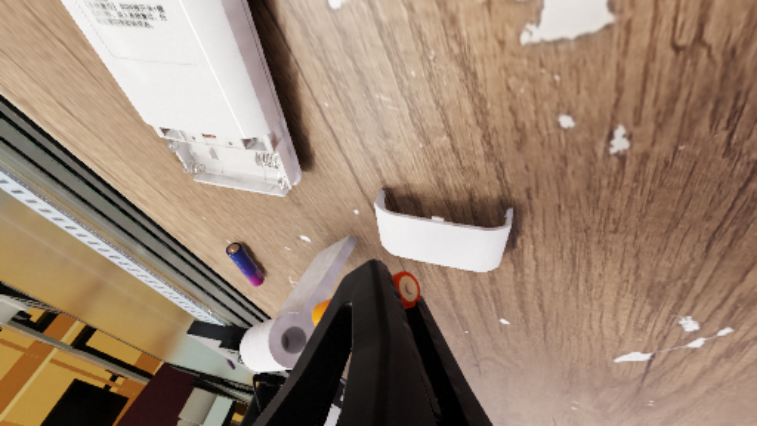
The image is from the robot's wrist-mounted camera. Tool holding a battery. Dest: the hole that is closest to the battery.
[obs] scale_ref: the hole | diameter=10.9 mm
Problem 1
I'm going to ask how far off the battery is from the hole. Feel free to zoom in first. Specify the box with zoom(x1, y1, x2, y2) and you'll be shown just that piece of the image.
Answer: zoom(240, 250, 390, 400)
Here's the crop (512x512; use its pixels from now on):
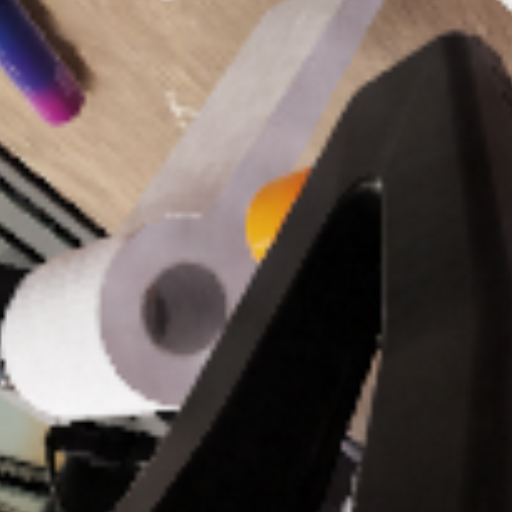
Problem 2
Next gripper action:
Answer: Swing the battery's back end 6 deg toward the camera, pivoting on its leading end. Move the battery 0.006 m down in the image and 0.002 m away from the camera. Then slide it straight in.
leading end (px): (284, 229)
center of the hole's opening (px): (186, 308)
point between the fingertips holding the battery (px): (491, 138)
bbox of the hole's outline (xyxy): [144, 262, 226, 355]
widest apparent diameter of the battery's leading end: 100 px
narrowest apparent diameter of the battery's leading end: 81 px
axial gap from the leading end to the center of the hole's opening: 0.032 m
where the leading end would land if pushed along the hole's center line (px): (163, 264)
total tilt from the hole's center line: 6 deg
